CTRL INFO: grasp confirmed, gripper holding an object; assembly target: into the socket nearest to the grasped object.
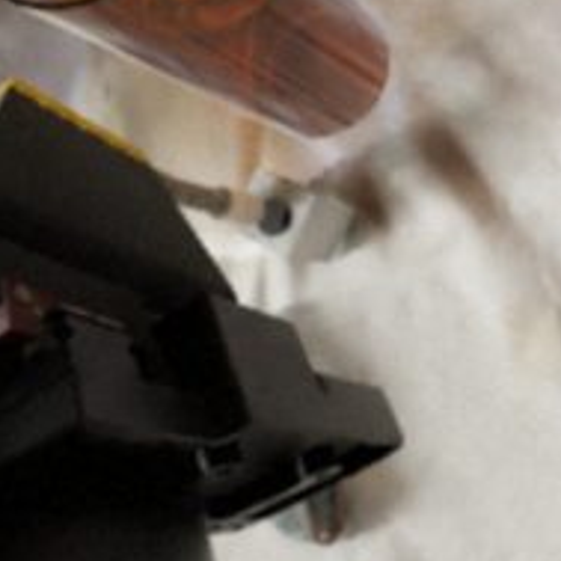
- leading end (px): [254, 211]
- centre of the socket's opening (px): [274, 216]
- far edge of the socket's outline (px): [256, 212]
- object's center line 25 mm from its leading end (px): [219, 202]
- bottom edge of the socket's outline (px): [269, 236]
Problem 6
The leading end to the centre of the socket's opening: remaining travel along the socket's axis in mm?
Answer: Hard to tell from this far: roughly 0 to 6 mm. A closer look would help.
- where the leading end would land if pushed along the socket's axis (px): [255, 211]
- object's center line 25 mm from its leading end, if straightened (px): [221, 203]
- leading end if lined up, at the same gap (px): [273, 216]
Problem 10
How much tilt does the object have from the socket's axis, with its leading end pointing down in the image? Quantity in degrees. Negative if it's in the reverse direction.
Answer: 0.3
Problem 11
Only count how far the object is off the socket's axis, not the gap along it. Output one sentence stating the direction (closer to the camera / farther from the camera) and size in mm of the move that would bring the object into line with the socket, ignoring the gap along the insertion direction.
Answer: Move it 8.5 mm closer to the camera.
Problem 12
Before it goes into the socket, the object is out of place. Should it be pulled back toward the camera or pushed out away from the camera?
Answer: Pulled back
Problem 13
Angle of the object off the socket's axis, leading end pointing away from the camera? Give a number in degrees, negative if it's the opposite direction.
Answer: -2.0
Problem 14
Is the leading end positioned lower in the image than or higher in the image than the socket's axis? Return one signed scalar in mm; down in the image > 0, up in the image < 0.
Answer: -0.3
